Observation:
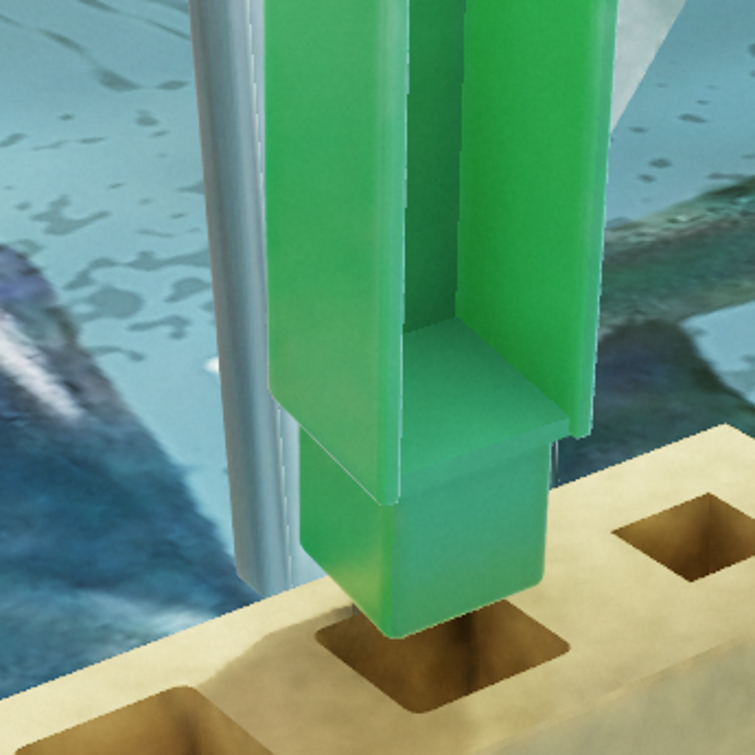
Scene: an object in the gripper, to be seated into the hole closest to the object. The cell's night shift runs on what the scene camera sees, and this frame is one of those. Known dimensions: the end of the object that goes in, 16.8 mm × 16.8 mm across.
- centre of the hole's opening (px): [441, 641]
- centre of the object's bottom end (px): [421, 568]
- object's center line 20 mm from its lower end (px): [425, 385]
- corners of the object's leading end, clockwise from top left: [292, 548], [450, 491], [550, 588], [389, 650]
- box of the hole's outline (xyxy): [307, 571, 577, 717]
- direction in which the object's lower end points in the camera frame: [-0.06, 0.82, 0.57]
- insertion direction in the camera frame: [0.01, 0.89, 0.46]
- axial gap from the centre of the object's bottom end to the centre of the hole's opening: 5 mm
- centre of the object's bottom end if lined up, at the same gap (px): [439, 589]
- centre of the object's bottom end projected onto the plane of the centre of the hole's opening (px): [423, 619]

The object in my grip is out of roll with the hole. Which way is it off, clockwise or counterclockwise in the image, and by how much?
Clockwise, by 3°.

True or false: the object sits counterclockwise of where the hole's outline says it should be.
False.

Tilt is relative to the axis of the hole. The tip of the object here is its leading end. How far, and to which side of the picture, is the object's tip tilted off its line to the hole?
4° to the left

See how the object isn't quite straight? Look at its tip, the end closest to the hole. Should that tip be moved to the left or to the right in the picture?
Right

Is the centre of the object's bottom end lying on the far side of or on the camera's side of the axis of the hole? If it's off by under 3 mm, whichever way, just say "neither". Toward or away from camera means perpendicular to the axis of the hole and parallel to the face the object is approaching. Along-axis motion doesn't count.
far side

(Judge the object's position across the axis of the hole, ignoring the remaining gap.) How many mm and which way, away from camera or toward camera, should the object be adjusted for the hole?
4 mm toward the camera.

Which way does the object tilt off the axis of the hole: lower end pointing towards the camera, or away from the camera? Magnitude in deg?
8° away

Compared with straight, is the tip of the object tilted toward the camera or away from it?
The tip is tilted 8° away from the camera.
